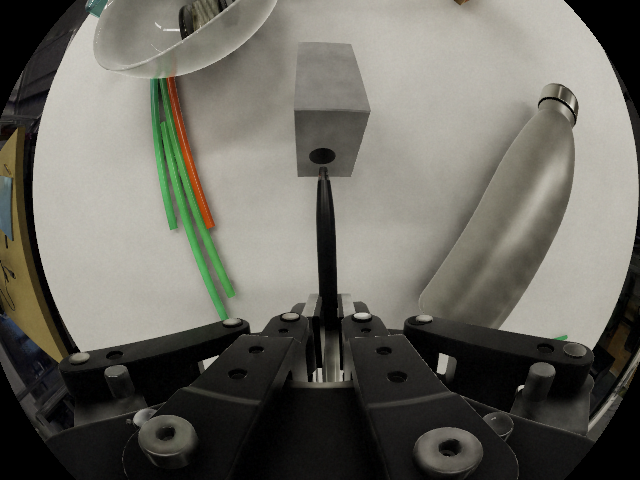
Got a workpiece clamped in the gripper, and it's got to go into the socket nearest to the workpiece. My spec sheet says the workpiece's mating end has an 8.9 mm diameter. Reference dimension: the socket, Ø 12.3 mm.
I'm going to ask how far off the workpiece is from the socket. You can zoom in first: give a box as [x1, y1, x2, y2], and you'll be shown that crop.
[260, 130, 370, 240]
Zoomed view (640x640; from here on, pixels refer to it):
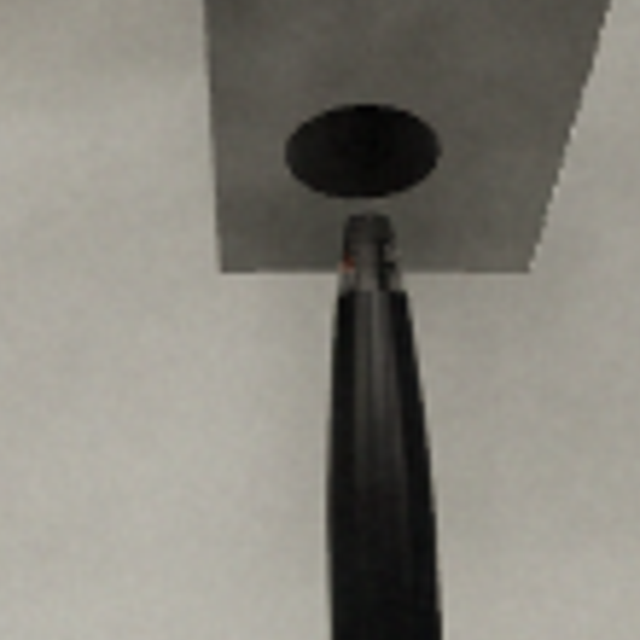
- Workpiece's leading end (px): (368, 215)
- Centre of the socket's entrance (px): (362, 154)
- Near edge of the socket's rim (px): (360, 104)
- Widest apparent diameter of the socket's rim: 156 px
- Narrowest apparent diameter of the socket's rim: 94 px
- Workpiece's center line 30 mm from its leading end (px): (383, 588)
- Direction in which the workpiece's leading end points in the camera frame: [-0.04, -1.00, -0.06]
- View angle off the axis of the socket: 52°
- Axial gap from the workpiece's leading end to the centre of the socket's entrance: 0.0032 m
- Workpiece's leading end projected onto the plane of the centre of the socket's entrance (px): (366, 183)
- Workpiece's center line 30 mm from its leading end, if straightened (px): (385, 562)
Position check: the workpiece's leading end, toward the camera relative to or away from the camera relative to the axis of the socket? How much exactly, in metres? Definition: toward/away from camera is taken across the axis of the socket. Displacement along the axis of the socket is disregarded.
Away, 0.0040 m
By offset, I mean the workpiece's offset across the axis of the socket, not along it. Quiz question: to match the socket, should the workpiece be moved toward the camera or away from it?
Toward it
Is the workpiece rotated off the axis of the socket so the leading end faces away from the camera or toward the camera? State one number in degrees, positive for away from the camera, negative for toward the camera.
-21
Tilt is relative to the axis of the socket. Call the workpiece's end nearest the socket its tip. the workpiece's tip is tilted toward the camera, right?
yes
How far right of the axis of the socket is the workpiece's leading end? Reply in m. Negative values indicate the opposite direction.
0.0002
